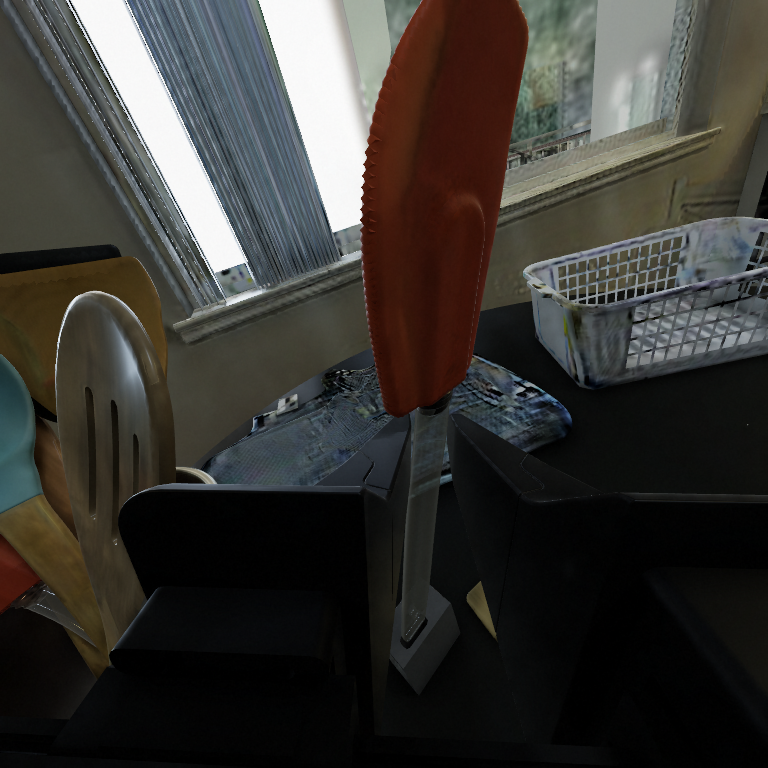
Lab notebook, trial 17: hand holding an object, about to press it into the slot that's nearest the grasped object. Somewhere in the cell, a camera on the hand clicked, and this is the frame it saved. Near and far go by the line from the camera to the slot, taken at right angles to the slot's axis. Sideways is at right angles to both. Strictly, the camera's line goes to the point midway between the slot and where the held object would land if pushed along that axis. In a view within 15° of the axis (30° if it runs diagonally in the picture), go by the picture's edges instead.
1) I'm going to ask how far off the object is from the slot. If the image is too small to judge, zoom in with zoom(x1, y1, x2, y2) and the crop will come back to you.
zoom(340, 550, 450, 660)
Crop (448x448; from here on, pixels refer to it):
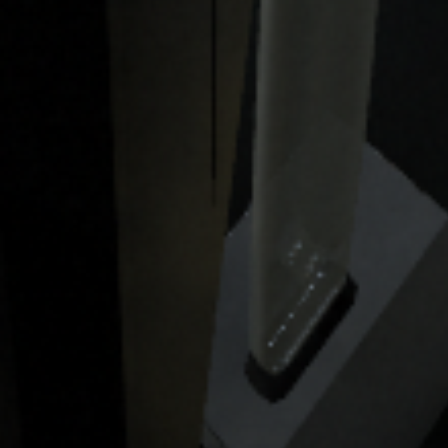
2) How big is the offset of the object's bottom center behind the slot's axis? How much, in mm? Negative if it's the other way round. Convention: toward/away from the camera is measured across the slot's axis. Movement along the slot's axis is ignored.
0
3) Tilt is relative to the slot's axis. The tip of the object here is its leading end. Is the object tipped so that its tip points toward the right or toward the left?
Its tip points toward the left.
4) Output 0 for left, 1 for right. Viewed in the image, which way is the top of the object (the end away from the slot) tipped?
1
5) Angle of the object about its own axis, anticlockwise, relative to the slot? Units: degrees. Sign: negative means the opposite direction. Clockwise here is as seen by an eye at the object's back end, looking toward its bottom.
4
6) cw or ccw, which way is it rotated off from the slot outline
ccw
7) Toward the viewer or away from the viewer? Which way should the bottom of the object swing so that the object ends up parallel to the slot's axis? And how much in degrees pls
Toward, 8°
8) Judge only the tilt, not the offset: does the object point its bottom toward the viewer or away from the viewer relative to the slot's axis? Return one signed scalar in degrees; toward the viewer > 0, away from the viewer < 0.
-8
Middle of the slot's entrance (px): (301, 328)
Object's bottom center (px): (299, 316)
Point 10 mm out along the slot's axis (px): (286, 298)
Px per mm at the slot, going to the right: 7.1
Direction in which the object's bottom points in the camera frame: [0.02, 0.83, 0.56]
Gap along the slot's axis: 4 mm
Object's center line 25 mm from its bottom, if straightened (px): (260, 235)
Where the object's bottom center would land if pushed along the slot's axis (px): (304, 326)
